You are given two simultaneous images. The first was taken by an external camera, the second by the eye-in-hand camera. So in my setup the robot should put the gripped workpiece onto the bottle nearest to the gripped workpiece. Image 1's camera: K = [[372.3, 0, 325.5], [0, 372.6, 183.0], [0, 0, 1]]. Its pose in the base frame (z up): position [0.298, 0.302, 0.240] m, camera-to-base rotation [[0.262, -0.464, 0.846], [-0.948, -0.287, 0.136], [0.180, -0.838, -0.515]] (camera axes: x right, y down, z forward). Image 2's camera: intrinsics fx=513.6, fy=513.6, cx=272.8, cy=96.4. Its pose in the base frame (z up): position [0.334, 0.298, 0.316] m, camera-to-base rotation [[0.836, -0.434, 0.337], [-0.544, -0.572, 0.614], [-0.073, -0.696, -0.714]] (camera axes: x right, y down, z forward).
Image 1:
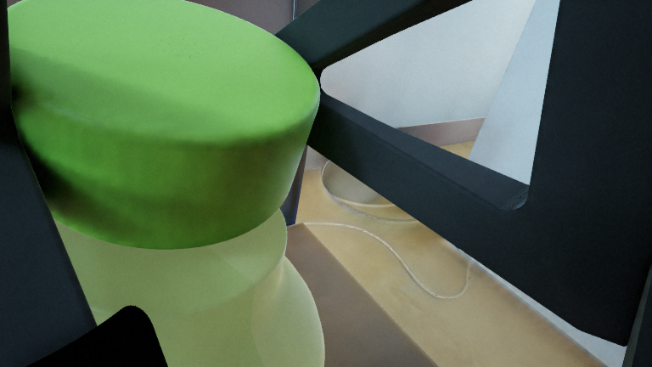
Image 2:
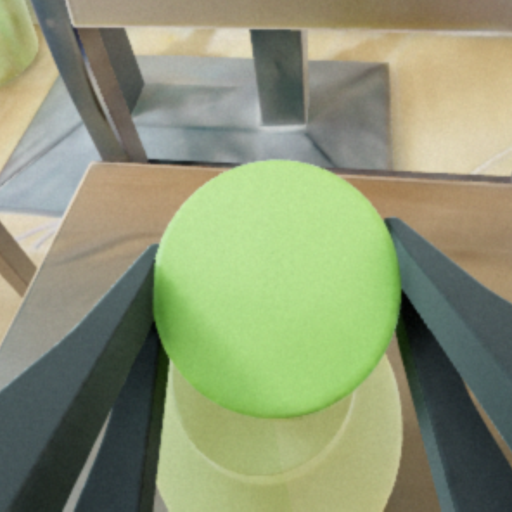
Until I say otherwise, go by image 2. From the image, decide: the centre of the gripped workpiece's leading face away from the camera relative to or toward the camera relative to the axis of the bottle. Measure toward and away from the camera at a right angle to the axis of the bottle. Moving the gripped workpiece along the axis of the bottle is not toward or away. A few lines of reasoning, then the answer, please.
Image 2: bottom at [280, 296], bottle at [262, 361]
Image 1: bottom at [172, 153], bottle at [174, 221]
Let g be the gap along the axis, d the offset away from image 2's camera, and s the offset to the right in image 2
s ≈ 6.9 mm
In image 2 it looks 11.3 mm out along the axis: 0.31 g + 0.95 d - 0.08 s = 11.3
In image 1 it looks 13.4 mm out along the axis: 0.78 g + 0.52 d + 0.34 s = 13.4
Solving: g = 7.5 mm, d = 10.0 mm
Final answer: Away
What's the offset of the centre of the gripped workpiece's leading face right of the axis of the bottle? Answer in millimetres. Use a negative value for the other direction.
6.9
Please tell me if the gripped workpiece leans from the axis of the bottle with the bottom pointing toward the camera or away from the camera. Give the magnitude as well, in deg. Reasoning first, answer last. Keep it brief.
If it were straight, the gripped workpiece would be seen about 23° from end-on
It's seen about 12° from end-on
Its top leans 23 - 12 = 11° toward the camera, so its bottom points away from the camera
Final answer: Away, 11°
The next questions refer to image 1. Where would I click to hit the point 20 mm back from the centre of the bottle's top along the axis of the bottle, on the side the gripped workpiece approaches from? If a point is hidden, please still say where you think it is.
[170, 120]
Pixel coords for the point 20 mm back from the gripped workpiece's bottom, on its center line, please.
[179, 59]
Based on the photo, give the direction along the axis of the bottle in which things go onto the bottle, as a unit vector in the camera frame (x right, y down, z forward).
[-0.18, 0.84, 0.52]
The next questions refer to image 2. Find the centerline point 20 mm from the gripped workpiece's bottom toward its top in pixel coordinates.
[274, 273]
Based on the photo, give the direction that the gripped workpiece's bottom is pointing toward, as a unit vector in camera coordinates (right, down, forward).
[0.06, 0.55, 0.83]
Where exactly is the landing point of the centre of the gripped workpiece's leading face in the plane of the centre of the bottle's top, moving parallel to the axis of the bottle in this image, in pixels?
[282, 309]
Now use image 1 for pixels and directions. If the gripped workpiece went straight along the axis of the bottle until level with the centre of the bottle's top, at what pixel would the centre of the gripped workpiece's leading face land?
[173, 184]
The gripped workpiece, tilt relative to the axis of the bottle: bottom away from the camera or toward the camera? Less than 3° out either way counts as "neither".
Away
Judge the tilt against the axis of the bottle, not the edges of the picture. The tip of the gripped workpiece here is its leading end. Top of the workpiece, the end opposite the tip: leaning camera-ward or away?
Camera-ward
